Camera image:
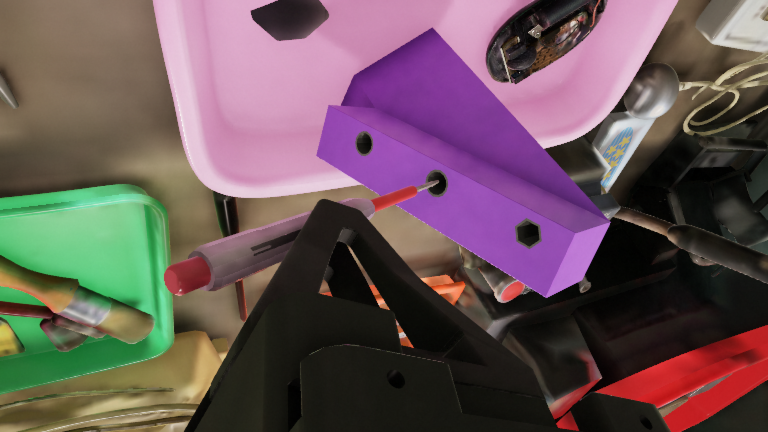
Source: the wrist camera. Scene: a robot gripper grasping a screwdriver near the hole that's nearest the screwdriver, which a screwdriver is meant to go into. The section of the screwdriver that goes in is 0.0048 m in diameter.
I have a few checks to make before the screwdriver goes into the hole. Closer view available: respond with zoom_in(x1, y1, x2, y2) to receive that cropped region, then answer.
zoom_in(390, 130, 490, 230)
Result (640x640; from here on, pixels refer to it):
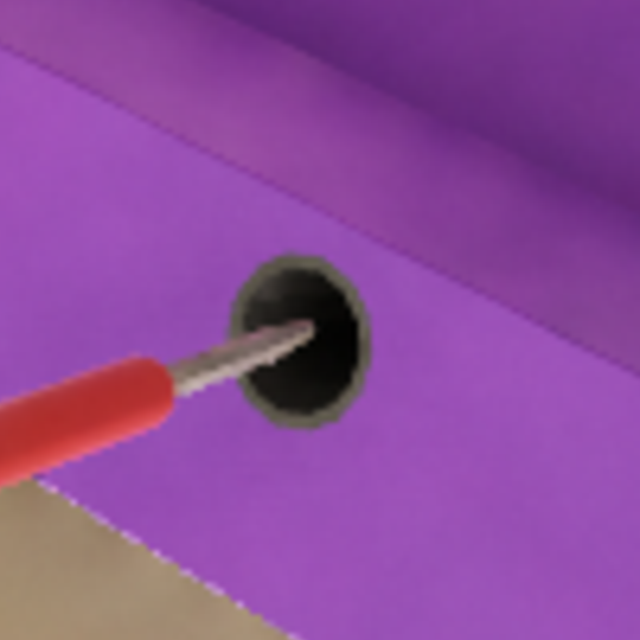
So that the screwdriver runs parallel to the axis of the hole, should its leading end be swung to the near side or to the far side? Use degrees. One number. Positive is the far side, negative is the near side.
-7
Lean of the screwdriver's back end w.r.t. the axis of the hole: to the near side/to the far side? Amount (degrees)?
near side, 7°
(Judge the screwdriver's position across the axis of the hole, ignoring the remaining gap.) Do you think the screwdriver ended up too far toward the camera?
Yes
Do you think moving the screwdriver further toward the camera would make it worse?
Yes
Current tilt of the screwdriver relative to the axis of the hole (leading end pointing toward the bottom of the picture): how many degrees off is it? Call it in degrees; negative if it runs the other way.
-8
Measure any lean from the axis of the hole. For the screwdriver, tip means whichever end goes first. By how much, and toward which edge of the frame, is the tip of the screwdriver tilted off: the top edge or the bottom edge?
8° toward the top edge
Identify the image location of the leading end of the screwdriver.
(309, 328)
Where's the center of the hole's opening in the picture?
(298, 341)
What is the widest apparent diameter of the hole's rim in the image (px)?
148 px
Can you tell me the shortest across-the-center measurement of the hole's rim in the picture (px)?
120 px
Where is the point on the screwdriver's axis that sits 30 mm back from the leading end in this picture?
(79, 415)
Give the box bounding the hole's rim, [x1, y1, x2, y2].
[238, 268, 360, 415]
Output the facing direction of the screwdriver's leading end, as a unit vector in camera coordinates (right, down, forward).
[0.55, -0.23, 0.80]
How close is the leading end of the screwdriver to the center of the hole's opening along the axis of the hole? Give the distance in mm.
3 mm
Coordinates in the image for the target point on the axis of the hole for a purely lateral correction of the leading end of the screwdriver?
(270, 344)
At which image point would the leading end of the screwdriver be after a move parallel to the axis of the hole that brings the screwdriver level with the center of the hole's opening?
(337, 325)
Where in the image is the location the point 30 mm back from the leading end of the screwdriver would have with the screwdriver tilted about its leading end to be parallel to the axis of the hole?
(22, 354)
